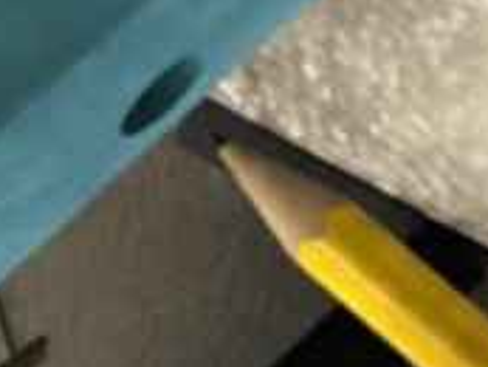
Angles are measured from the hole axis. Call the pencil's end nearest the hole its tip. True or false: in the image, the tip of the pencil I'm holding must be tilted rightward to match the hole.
True
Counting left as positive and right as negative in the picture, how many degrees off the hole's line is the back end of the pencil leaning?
-4°
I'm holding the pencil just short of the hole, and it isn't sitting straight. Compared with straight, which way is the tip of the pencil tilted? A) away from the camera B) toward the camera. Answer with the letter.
B
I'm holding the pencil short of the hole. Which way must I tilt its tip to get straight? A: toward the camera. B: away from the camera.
B
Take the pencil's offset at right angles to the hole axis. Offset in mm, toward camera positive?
-2.8 mm
